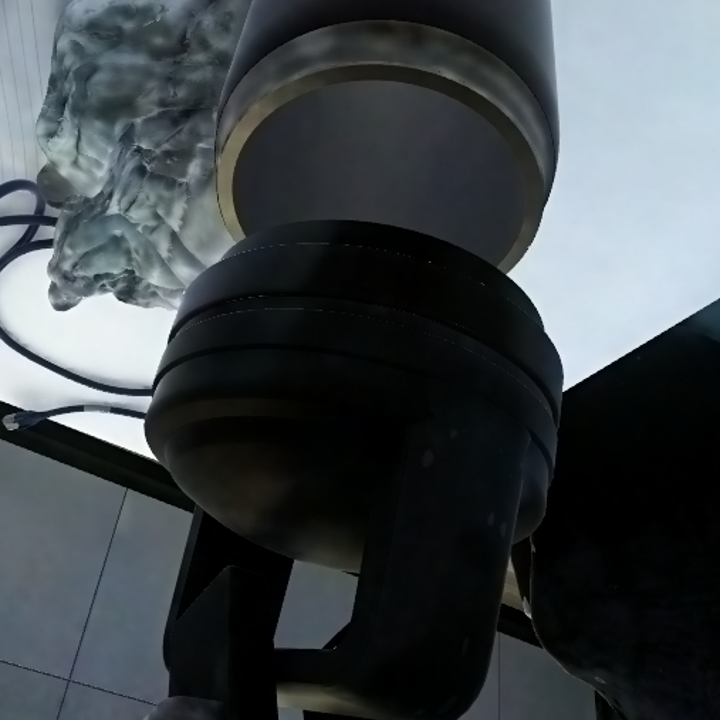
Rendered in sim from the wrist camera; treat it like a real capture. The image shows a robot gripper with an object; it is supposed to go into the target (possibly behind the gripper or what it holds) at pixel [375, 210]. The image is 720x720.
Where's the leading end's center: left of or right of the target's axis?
right
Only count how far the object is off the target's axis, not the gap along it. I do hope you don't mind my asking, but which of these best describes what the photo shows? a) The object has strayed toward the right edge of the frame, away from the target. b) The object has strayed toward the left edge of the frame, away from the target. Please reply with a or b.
a
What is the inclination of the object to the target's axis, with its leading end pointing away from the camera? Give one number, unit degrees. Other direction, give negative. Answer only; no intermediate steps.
-8.7
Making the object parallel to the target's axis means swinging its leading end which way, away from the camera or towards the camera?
away
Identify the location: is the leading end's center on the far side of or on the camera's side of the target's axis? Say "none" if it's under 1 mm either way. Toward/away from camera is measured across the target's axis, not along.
camera's side
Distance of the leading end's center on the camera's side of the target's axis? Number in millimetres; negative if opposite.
3.3
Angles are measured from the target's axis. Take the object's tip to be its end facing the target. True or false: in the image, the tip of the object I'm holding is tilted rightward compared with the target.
True
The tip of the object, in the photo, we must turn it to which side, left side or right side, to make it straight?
left
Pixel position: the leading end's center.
[371, 329]
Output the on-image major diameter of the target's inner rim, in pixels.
295 px
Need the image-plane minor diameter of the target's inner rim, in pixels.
225 px
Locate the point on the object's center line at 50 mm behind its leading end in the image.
[319, 561]
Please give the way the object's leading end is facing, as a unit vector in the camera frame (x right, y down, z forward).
[0.23, -0.87, 0.43]
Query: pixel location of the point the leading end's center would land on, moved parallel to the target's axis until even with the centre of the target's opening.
[387, 200]
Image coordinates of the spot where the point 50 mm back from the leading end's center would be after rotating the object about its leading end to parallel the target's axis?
[345, 552]
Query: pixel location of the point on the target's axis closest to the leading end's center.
[358, 337]
